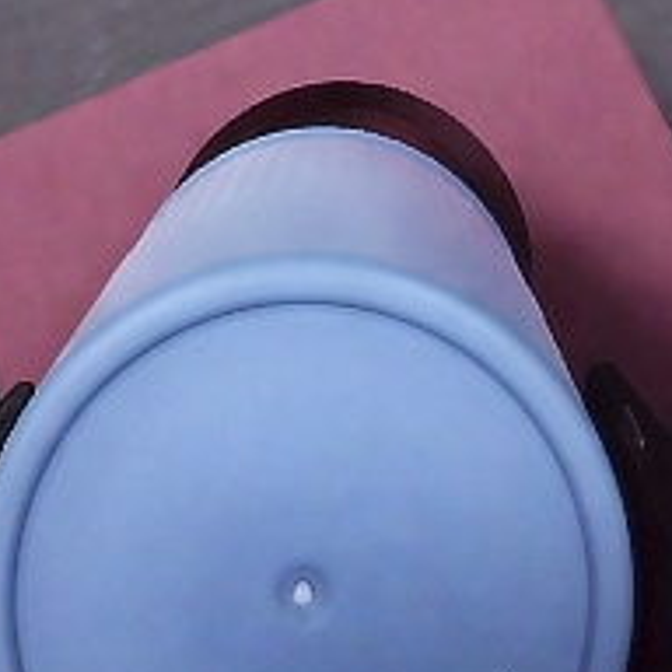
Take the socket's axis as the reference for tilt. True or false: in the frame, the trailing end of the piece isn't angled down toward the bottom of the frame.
False
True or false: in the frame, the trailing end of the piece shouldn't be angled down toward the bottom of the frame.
True
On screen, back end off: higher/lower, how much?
Lower, 6°
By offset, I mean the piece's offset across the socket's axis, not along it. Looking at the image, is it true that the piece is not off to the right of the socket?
Yes
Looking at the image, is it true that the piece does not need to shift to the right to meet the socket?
No
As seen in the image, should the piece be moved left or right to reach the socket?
Right
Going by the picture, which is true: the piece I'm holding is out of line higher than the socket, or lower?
lower
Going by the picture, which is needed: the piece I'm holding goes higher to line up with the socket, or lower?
higher
